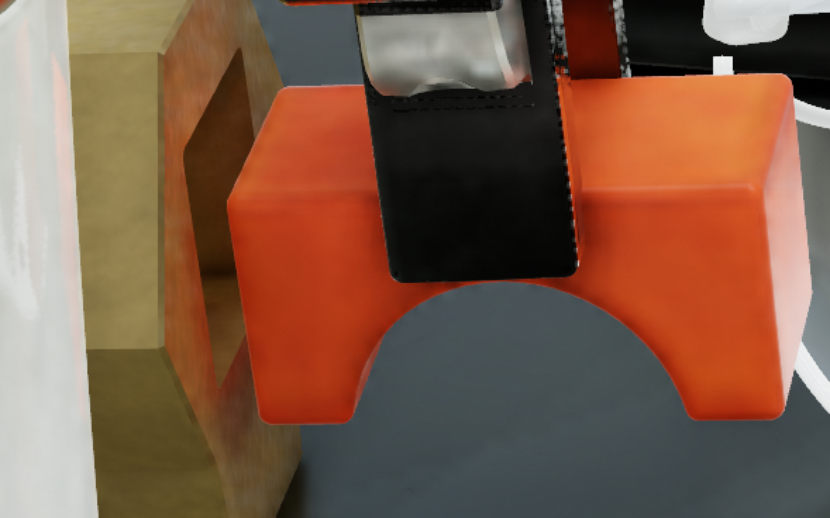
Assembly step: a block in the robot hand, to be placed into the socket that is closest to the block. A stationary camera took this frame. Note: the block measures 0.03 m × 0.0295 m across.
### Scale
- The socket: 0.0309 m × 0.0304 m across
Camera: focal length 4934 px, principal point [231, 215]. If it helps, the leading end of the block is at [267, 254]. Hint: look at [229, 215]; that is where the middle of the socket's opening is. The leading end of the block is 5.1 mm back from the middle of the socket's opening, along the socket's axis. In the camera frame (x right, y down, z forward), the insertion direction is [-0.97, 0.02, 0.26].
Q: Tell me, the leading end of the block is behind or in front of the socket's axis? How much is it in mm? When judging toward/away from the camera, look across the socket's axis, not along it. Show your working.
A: Leading end at [267, 254], socket at [229, 215]
Gap along the axis ≈ 5.1 mm
Pushed straight in, it lands at [225, 255]
Its miss has a component of 5.1 px toward the viewer
Scale that way ≈ 2.2 px/mm
Offset = 5.1 / 2.2 = 2.3 mm
So: 2.3 mm in front
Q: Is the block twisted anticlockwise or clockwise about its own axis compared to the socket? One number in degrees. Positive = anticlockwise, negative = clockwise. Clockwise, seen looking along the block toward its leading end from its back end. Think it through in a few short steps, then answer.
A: Across its leading end, its midline runs from [249, 139] to [284, 366]
Matched to the socket, that would run from [250, 138] to [283, 367]
So it's rolled about 1° anticlockwise
So: 1
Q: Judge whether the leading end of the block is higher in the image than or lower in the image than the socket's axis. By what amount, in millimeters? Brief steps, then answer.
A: Leading end at [267, 254], socket at [229, 215]
Gap along the axis ≈ 5.1 mm
Pushed straight in, it lands at [225, 255]
Its miss has a component of 39.3 px toward the bottom of the picture
Scale that way ≈ 8.53 px/mm
Offset = 39.3 / 8.53 = 4.6 mm
So: 4.6 mm lower
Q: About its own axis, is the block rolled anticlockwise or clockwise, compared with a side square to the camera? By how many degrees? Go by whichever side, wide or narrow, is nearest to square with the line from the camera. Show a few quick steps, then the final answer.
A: Across its leading end, its midline runs from [249, 139] to [284, 366]
Square to the camera, that would run from [264, 125] to [269, 382]
So it's rolled about 28° anticlockwise
So: 28° anticlockwise
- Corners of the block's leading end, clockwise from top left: [276, 82], [309, 305], [257, 429], [222, 199]
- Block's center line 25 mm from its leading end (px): [477, 250]
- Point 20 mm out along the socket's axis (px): [395, 212]
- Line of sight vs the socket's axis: 75°
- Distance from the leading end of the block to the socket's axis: 5.2 mm
